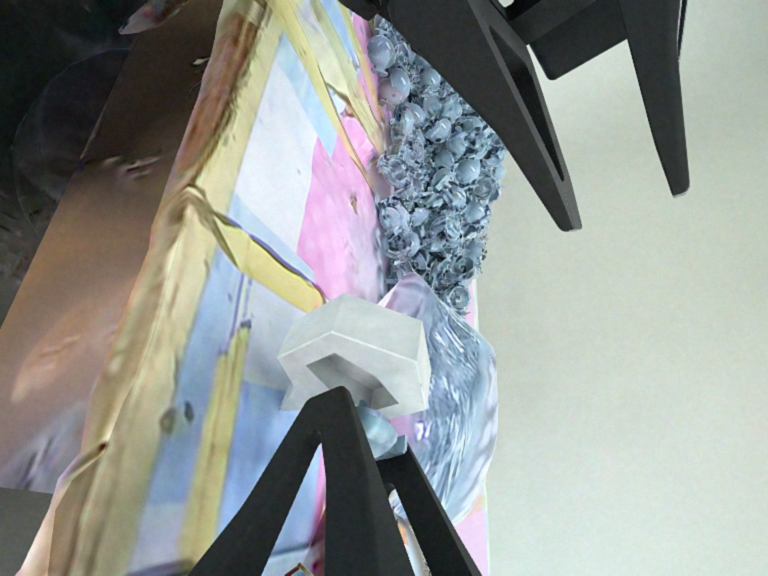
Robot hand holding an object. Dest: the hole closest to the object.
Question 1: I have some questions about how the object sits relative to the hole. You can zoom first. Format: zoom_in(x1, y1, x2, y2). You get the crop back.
zoom_in(230, 250, 450, 470)
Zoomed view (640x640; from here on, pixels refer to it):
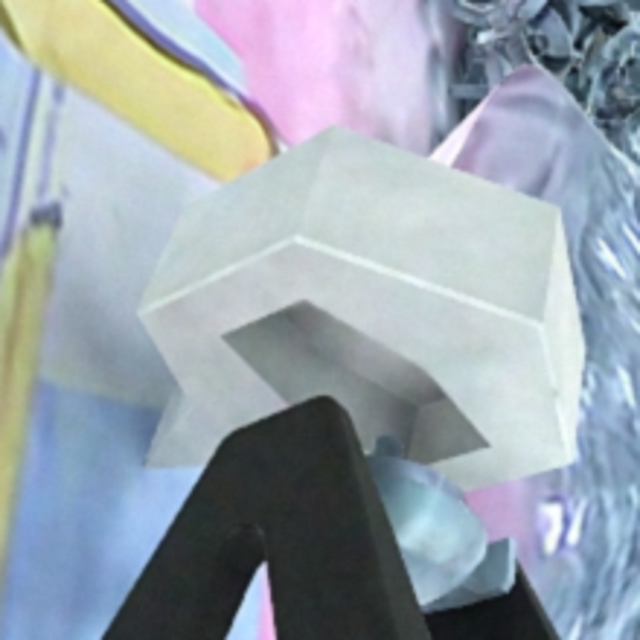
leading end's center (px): (388, 443)
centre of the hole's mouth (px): (358, 392)
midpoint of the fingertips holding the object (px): (377, 492)
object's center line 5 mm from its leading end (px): (382, 481)
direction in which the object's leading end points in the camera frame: [0.08, -0.67, 0.74]
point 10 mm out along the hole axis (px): (338, 464)
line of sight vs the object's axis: 59 deg
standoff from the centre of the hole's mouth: 0.73 cm

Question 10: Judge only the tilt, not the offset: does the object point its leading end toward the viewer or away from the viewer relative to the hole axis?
away

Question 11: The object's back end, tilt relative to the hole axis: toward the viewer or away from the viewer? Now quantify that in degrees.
toward, 2 deg

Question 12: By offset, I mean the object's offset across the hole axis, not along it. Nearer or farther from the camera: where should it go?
farther

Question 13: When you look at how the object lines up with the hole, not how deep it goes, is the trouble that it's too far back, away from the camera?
No

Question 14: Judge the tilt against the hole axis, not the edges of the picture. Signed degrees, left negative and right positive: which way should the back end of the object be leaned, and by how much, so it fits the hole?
-5°
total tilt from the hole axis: 6 deg
